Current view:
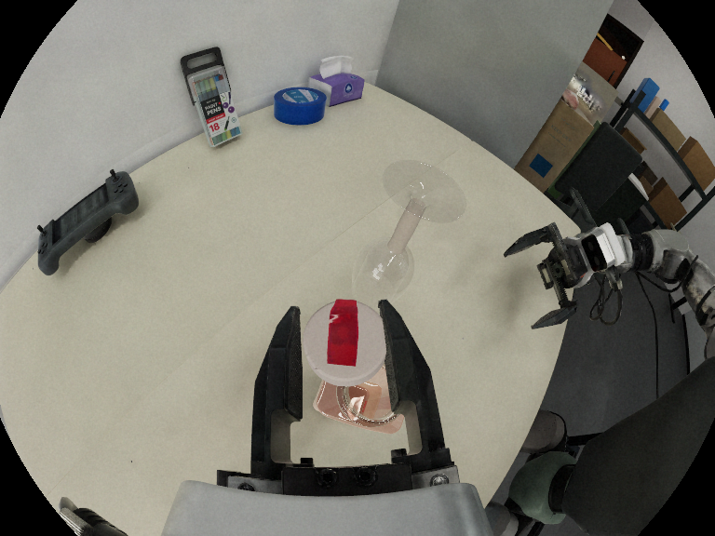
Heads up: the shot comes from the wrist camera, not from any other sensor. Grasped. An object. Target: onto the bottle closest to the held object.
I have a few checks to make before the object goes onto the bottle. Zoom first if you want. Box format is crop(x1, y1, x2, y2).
crop(230, 260, 480, 510)
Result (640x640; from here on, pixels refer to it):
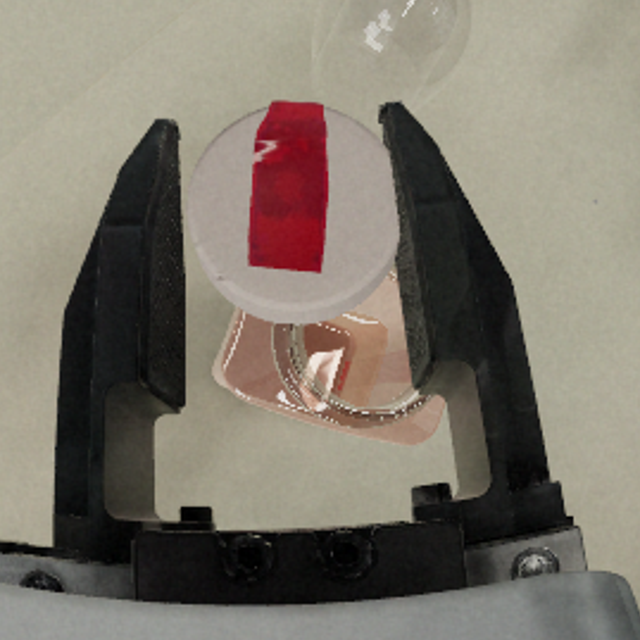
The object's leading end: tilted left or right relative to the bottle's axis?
right
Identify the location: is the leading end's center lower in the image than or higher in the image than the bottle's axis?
higher
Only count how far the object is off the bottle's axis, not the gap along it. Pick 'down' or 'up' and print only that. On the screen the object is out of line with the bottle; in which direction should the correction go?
down
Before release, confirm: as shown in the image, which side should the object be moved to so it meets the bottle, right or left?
Right
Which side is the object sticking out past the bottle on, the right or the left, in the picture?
left
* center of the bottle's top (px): (382, 333)
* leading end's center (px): (297, 220)
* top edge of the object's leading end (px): (299, 124)
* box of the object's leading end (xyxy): [193, 124, 402, 324]
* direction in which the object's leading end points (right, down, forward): [-0.01, 0.51, 0.86]
